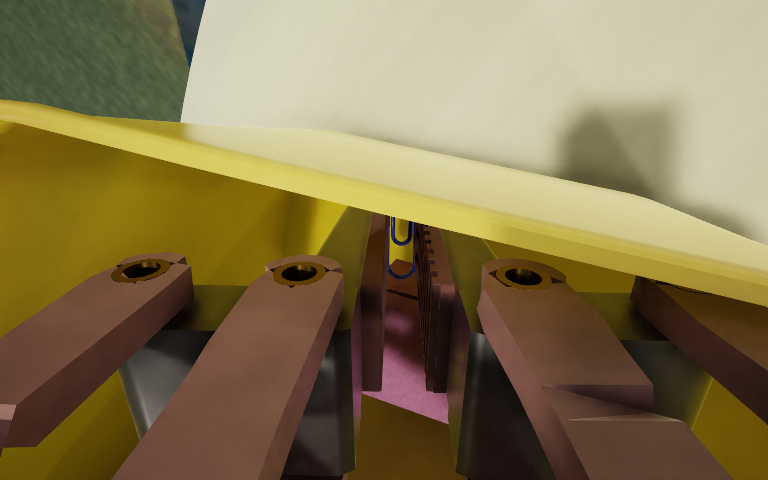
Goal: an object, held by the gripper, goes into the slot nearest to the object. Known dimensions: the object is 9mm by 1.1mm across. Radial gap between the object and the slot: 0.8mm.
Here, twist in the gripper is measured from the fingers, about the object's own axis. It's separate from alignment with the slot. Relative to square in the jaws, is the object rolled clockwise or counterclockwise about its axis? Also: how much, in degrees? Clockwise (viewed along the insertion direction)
Clockwise, 3.6°
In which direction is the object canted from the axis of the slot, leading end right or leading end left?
Right
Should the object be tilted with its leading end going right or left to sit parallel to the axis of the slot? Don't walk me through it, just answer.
Left
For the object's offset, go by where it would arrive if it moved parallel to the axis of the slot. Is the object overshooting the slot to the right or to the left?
left
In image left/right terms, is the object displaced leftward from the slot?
Yes
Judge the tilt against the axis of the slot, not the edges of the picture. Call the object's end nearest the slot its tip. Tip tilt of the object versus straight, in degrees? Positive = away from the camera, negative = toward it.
-10.5°
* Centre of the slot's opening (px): [403, 294]
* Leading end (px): [400, 279]
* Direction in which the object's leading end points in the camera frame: [-0.01, 0.99, 0.10]
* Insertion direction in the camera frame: [-0.17, 0.94, 0.29]
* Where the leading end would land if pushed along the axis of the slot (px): [397, 294]
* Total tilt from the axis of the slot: 14.8°
